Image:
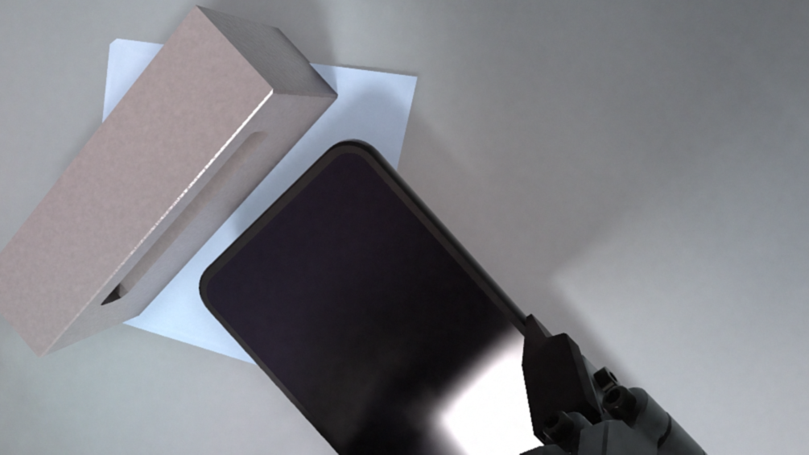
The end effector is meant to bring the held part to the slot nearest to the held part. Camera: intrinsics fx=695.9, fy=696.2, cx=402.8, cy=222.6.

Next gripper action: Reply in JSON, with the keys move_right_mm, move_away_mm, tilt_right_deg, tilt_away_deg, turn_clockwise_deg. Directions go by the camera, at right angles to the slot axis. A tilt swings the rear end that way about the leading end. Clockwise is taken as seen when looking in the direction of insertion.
{"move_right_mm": -20.2, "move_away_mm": 2.5, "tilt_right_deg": 0, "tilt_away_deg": -5, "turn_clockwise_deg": -1}
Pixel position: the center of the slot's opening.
(182, 221)
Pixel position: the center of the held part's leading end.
(268, 208)
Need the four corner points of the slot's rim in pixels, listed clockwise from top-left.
(252, 131), (272, 130), (123, 297), (97, 307)
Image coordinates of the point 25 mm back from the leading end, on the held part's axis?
(326, 273)
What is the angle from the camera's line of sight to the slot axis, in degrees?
74
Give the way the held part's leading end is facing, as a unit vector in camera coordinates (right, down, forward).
[-0.67, -0.74, -0.01]
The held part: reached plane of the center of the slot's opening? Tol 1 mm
No
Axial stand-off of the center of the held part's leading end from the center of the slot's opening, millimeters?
14 mm
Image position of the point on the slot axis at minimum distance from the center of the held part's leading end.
(214, 256)
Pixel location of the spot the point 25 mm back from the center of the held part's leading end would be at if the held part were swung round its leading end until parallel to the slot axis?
(326, 273)
